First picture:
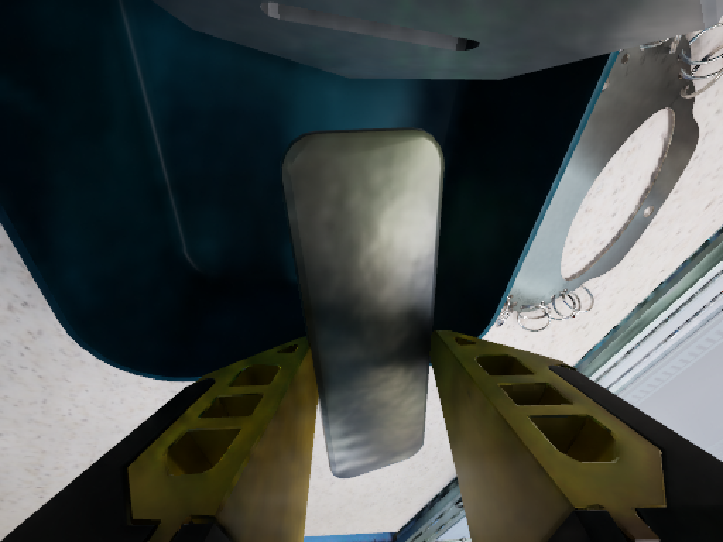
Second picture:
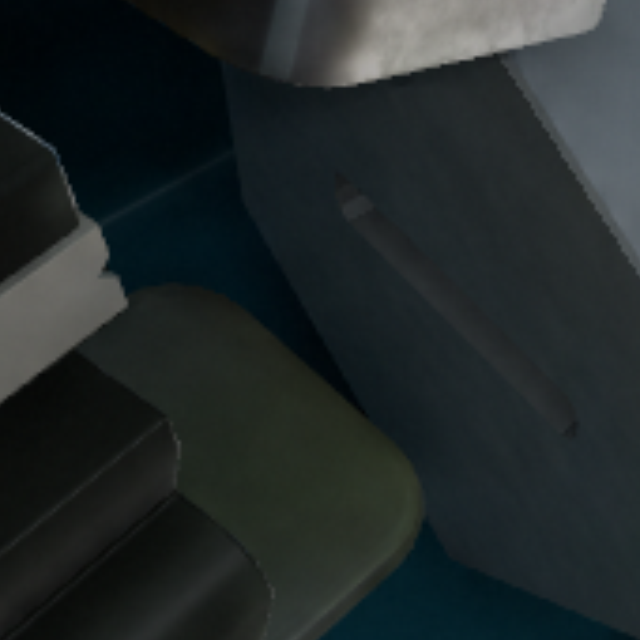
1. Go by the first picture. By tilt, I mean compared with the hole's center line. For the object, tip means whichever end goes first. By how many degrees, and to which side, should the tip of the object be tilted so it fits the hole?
9° to the right
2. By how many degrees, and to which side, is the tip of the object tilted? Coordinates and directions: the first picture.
9° to the left
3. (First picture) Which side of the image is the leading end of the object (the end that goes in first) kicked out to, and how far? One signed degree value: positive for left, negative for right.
9°
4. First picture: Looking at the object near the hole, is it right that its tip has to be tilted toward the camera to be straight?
Yes
